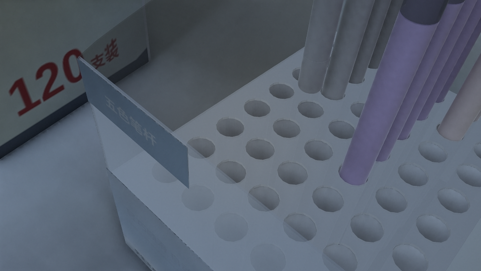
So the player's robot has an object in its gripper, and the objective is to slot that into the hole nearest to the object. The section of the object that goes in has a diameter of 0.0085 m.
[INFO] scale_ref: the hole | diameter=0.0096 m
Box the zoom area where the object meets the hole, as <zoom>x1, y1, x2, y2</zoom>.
<zoom>230, 10, 380, 160</zoom>
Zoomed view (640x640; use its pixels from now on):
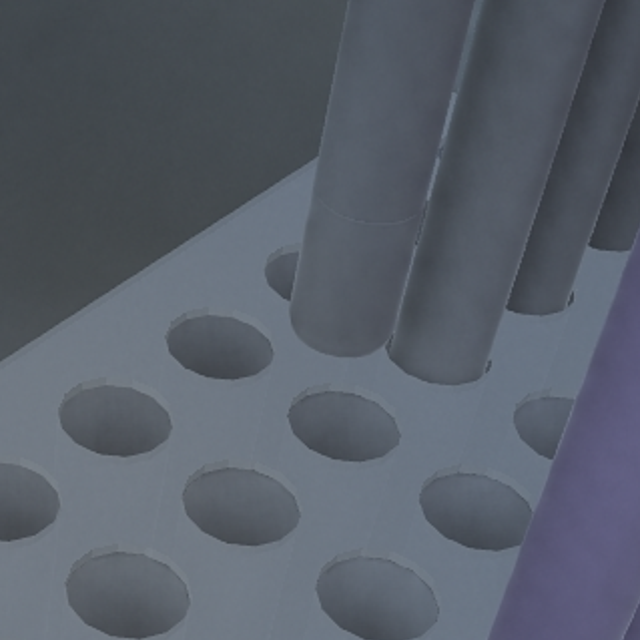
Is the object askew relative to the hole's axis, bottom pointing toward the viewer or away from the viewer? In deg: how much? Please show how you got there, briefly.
Bottom at [338, 332]
20 mm back along its center line: [386, 113]
If it were straight, that would be at [387, 122]
The difference has a component of 9.1 px away from the viewer
At about 7.68 px/mm, that's 9.1 / 7.68 = 1.2 mm
Its top leans asin(1.2 / 20) = 3° that way, so its bottom points toward the viewer
Answer: toward, 3°
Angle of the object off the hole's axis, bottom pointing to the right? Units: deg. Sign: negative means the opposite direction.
1
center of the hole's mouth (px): [344, 421]
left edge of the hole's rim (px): [288, 408]
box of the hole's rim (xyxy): [287, 382, 402, 461]
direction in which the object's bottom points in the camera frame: [-0.07, 0.72, 0.69]
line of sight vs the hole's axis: 48°
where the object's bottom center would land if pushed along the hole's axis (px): [318, 419]
